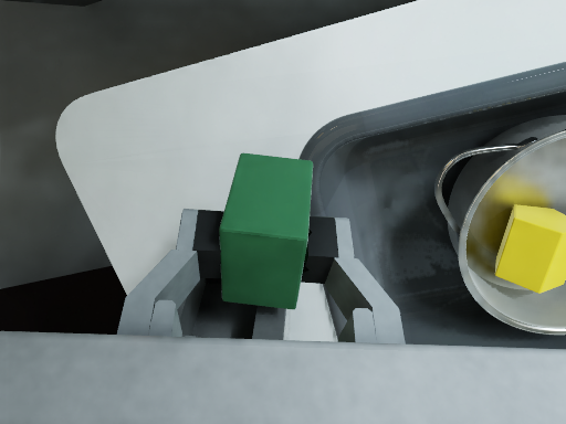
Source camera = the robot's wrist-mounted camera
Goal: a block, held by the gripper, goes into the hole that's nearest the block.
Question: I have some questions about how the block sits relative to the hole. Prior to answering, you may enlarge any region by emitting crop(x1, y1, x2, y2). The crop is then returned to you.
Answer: crop(110, 70, 400, 360)
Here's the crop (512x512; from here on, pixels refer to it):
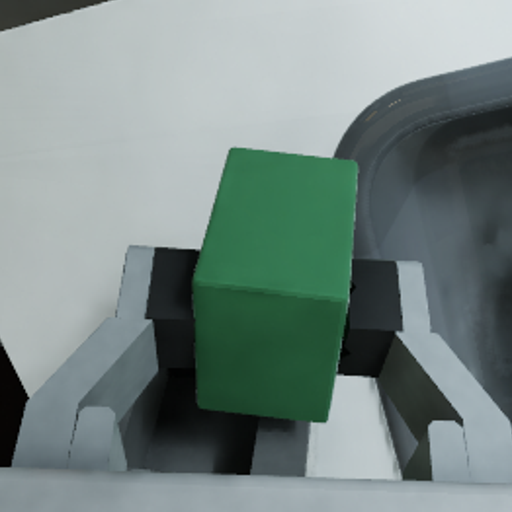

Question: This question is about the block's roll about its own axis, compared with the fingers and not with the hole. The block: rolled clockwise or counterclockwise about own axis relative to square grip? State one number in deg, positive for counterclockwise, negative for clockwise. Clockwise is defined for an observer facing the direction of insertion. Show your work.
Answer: Across its leading end, its midline runs from (213, 336) to (334, 350)
Square in the fingers, that would run from (212, 341) to (334, 345)
So it's rolled about 6° clockwise
So: -6

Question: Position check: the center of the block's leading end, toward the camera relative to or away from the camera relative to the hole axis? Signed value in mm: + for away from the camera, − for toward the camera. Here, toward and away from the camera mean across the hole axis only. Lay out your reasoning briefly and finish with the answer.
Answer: Leading end at (273, 343), hole at (200, 393)
Gap along the axis ≈ 13.7 mm
Pushed straight in, it lands at (274, 382)
Its miss has a component of 4.8 px away from the camera
Scale that way ≈ 3.65 px/mm
Offset = 4.8 / 3.65 = 1.3 mm
So: 1.3

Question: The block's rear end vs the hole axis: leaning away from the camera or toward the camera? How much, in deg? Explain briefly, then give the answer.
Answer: Leading end at (273, 343)
30 mm back along its center line: (281, 241)
If it were straight, that would be at (272, 241)
The difference has a component of 0.7 px toward the camera
At about 3.69 px/mm, that's 0.7 / 3.69 = 0.2 mm
Its rear end leans asin(0.2 / 30) = 0° that way
So: 0°

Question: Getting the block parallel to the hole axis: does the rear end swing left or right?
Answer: left

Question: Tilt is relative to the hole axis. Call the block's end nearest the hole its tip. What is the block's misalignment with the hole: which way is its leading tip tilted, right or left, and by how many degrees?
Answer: Left, 3 degrees

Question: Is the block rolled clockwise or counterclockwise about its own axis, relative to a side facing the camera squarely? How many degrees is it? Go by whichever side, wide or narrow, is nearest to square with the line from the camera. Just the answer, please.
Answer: clockwise, 4°
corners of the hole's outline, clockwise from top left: (159, 320), (273, 330), (249, 479), (114, 466)
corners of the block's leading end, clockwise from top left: (227, 273), (339, 287), (328, 426), (196, 410)
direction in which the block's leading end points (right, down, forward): [-0.07, 0.72, 0.69]
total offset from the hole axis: 16.6 mm
